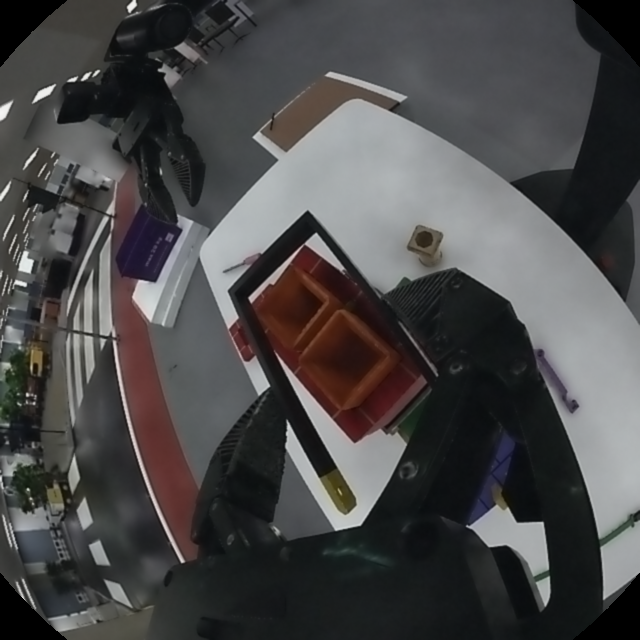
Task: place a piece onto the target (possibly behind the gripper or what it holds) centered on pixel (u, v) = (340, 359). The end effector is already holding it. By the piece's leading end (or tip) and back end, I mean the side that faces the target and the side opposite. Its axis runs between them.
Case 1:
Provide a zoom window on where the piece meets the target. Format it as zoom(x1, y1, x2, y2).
zoom(150, 190, 530, 570)
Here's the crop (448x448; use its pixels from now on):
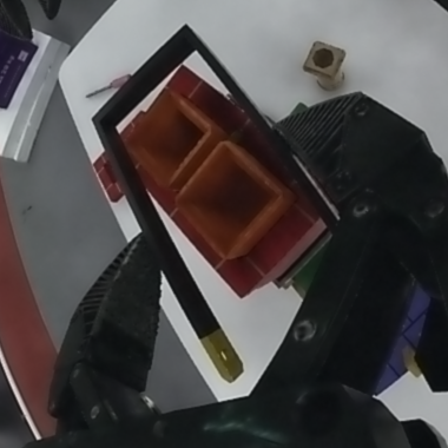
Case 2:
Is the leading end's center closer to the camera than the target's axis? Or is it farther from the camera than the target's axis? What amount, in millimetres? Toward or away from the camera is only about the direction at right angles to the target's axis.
3 mm farther
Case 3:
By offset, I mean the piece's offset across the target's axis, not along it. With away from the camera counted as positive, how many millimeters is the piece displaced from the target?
3 mm
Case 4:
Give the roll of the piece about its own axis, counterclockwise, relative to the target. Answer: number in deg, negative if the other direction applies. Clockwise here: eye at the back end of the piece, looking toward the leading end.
-12
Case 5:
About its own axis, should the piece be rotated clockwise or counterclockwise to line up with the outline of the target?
Counterclockwise
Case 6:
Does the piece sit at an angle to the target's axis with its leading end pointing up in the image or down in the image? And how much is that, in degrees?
0°
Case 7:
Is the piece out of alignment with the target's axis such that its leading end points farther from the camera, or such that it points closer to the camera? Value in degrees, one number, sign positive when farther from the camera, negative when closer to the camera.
0
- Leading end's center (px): (218, 193)
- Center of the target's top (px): (225, 199)
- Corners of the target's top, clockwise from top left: (223, 135), (289, 195), (225, 264), (170, 201)
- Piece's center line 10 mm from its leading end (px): (208, 191)
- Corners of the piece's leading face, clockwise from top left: (107, 124), (199, 35), (388, 292), (238, 373)
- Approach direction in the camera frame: [0.48, 0.18, 0.86]
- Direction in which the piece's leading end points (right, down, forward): [0.49, 0.18, 0.86]
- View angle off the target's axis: 25°
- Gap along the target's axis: 2 mm
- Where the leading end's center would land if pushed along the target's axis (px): (220, 193)
